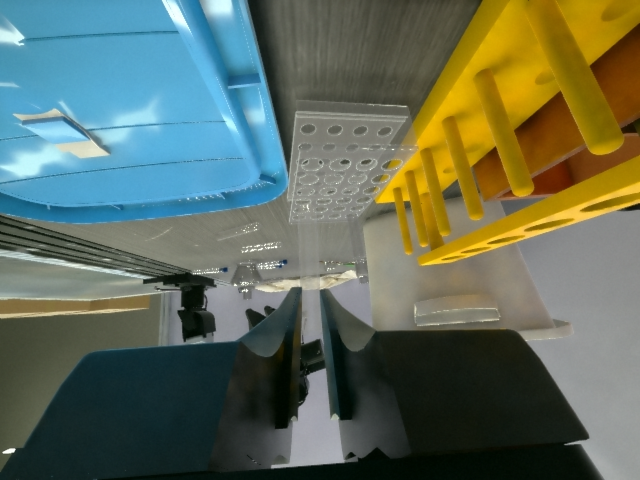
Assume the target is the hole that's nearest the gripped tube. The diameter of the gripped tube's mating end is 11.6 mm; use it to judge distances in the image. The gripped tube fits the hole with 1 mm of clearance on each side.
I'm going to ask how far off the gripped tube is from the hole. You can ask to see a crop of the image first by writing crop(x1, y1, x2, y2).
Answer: crop(220, 130, 380, 290)
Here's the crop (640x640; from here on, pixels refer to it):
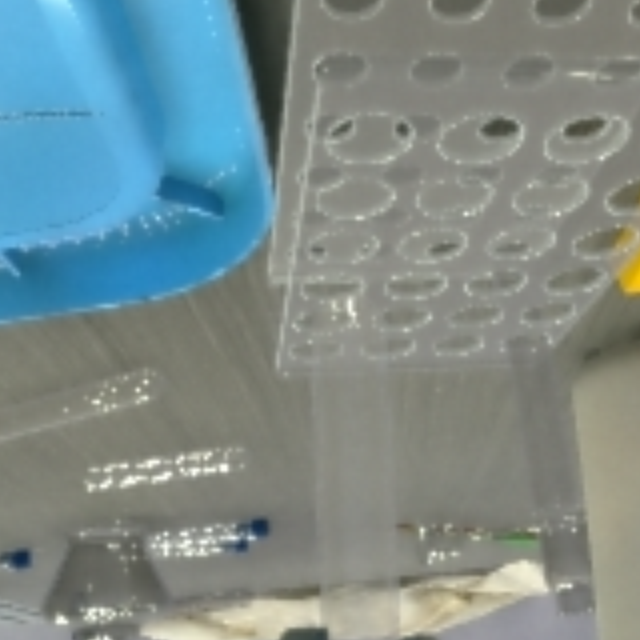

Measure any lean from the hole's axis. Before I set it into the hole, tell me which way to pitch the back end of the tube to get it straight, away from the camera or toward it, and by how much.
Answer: Toward the camera by 10°

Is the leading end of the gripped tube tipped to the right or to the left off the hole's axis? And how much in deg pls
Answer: Right, 4°

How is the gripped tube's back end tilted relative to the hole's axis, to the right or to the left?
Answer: Left
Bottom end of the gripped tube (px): [347, 293]
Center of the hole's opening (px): [370, 140]
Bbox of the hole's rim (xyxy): [328, 116, 412, 164]
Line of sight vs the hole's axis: 58°
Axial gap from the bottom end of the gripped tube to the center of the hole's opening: 25.9 mm
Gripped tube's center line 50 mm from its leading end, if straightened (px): [381, 618]
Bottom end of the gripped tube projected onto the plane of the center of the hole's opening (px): [331, 145]
